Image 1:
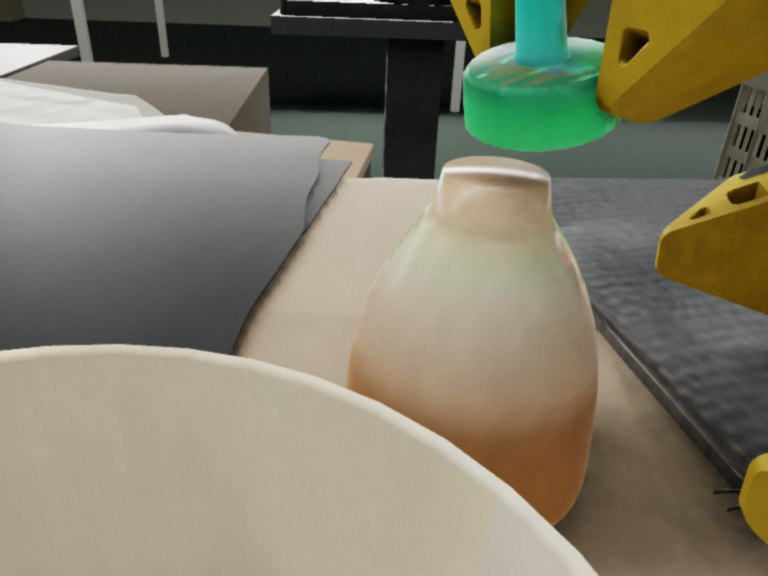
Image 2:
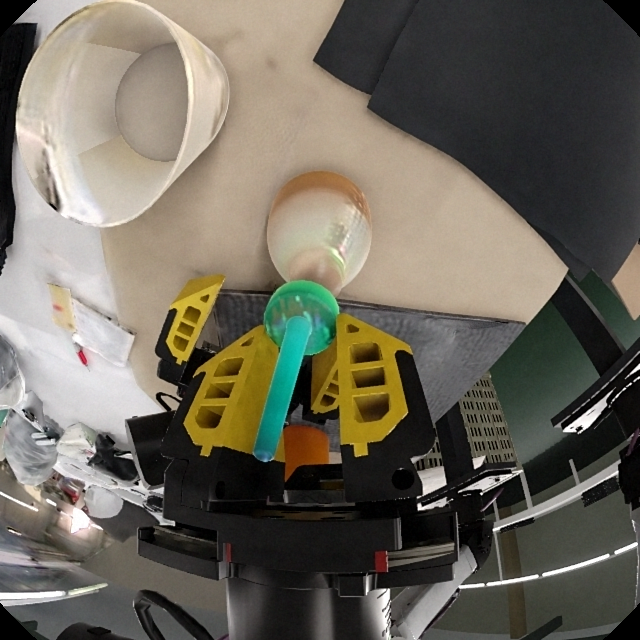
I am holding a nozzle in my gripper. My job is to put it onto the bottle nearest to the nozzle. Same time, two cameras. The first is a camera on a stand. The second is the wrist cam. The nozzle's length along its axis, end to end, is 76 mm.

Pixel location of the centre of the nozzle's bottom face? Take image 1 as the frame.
[540, 119]
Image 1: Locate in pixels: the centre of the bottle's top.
[495, 172]
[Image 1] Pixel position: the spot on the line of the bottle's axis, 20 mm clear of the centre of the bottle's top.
[507, 79]
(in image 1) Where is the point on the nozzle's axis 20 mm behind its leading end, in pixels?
[542, 20]
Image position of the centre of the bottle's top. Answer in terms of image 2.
[316, 284]
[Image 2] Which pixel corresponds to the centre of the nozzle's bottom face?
[304, 312]
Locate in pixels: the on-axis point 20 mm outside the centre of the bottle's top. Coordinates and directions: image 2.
[314, 312]
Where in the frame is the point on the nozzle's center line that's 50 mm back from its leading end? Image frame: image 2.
[278, 390]
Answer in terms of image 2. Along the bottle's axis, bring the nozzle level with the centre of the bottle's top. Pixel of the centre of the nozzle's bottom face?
[305, 294]
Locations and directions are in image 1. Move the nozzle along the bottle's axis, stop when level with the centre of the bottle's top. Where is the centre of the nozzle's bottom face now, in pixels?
[531, 177]
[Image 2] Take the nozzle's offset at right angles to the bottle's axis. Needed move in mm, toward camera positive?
6.6 mm
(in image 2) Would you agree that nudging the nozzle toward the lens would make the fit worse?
No
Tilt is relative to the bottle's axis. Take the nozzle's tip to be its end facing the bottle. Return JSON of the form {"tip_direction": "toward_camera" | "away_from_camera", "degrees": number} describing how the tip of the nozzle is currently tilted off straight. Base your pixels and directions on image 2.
{"tip_direction": "away_from_camera", "degrees": 12}
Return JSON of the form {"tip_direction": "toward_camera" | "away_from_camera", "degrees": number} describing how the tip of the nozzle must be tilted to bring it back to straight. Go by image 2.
{"tip_direction": "toward_camera", "degrees": 12}
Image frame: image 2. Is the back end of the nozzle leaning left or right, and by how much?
Left, 6°
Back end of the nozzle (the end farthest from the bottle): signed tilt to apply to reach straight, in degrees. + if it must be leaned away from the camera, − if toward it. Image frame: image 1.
11°
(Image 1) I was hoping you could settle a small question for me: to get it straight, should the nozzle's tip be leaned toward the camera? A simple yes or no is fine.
Yes
